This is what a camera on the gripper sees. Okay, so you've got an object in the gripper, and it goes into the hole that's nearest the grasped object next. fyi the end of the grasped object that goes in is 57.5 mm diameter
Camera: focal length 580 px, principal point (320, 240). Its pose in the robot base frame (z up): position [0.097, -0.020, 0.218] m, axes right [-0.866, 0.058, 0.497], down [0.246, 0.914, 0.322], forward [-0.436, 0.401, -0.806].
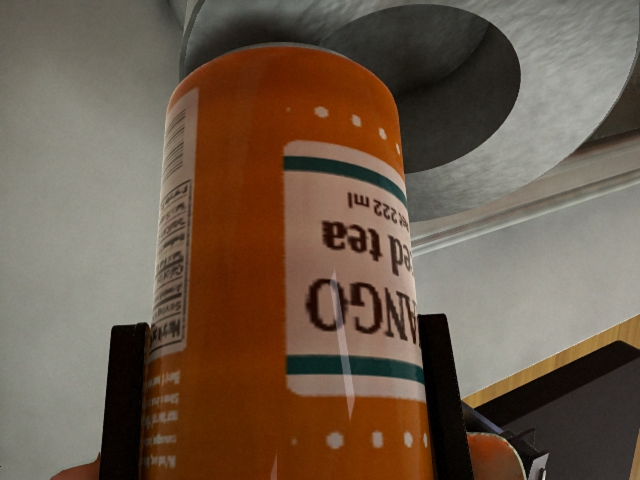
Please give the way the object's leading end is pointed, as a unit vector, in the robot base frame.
[-0.36, -0.71, -0.61]
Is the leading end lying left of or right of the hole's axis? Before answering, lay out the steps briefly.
Leading end at (283, 104), hole at (404, 103)
Gap along the axis ≈ 4.6 mm
Pushed straight in, it lands at (283, 91)
Its miss has a component of 119.1 px left
Scale that way ≈ 3.78 px/mm
Offset = 119.1 / 3.78 = 31.5 mm
Final answer: left
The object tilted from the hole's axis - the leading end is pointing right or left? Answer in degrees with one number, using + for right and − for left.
1
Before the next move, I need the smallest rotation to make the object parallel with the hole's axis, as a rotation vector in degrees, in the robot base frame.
[10, -1, -5]
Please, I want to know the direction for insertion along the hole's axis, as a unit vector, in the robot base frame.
[-0.41, -0.56, -0.72]
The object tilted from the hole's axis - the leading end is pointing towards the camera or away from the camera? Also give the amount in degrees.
11° towards
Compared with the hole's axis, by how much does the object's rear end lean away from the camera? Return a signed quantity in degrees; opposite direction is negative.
11
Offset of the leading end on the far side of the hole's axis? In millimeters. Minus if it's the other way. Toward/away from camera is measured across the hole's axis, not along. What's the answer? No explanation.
-8.5
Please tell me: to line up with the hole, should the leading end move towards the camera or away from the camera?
away
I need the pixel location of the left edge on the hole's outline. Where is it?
(292, 114)
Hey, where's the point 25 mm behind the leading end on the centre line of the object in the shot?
(284, 192)
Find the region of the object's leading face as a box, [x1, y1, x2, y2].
[185, 39, 379, 151]
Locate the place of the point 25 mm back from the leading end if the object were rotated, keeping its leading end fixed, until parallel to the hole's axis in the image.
(283, 180)
